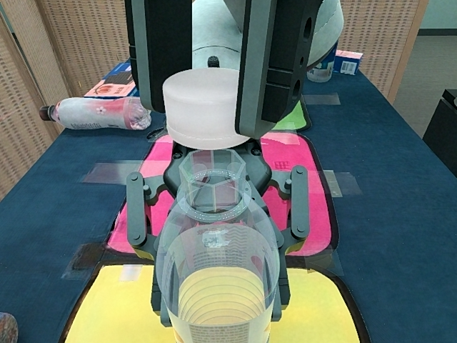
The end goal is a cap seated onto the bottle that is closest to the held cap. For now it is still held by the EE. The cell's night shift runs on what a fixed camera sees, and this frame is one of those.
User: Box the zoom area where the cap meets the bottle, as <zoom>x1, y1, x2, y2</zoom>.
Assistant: <zoom>140, 40, 290, 190</zoom>
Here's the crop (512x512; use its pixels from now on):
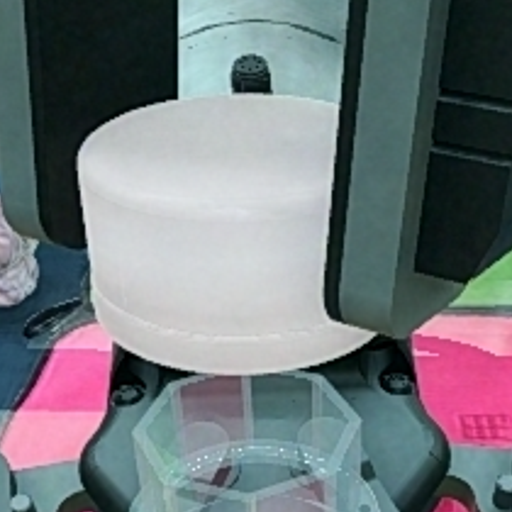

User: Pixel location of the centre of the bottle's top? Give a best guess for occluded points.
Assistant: [247, 424]

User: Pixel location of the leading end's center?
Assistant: [245, 296]

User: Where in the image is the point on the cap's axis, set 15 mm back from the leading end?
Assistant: [240, 160]

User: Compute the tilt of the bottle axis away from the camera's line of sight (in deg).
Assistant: 53 degrees

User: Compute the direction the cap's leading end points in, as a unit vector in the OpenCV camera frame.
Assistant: [0.00, 0.80, 0.59]

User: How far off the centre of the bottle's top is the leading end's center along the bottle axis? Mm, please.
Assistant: 16.3 mm

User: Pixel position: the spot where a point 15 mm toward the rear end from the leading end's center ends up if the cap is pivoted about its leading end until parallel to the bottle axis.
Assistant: [237, 162]

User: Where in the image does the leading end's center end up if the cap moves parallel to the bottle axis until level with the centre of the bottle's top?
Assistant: [253, 417]

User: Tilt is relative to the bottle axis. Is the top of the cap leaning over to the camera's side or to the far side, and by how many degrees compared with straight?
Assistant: To the far side, 2 degrees.

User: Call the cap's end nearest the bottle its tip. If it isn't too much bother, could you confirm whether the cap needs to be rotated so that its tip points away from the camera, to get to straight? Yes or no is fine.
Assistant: Yes

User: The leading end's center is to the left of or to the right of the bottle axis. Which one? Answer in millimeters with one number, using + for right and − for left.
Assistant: 0.7

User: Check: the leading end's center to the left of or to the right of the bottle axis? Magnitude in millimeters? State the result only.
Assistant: right, 0.7 mm

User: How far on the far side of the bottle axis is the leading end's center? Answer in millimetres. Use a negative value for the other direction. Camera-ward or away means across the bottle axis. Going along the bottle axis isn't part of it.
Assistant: 1.4

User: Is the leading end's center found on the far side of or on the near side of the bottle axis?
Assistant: far side
